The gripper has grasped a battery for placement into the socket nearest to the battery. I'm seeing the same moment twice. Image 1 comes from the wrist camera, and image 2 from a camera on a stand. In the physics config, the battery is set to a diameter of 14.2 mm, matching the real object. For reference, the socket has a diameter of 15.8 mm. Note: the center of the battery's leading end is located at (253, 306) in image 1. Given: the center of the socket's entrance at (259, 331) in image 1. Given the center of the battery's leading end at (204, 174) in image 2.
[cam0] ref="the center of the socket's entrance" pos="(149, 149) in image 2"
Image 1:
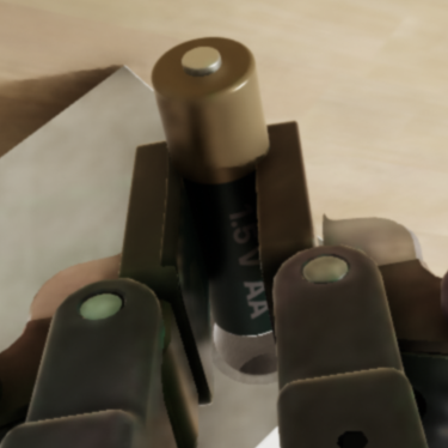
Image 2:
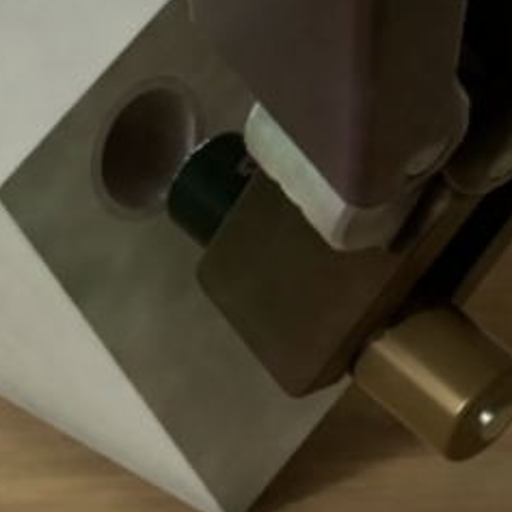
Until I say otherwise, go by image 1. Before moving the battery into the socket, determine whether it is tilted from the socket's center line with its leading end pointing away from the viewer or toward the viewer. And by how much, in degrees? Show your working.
Leading end at (253, 306)
50 mm back along its center line: (201, 59)
If it were straight, that would be at (217, 138)
The difference has a component of 90.8 px away from the viewer
At about 6.31 px/mm, that's 90.8 / 6.31 = 14.4 mm
Its back end leans asin(14.4 / 50) = 17° that way, so its leading end points toward the viewer
Answer: Toward, 17°
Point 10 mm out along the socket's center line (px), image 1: (254, 307)
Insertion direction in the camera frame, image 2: [-0.72, -0.36, 0.59]
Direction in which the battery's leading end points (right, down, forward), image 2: [-0.68, -0.60, 0.43]
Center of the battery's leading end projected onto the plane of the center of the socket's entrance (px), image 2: (150, 150)
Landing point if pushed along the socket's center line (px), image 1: (257, 330)
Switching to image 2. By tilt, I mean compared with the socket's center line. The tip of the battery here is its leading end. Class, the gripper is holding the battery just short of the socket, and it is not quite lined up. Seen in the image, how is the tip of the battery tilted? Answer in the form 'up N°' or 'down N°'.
up 14°
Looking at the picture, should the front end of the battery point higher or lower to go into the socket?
lower
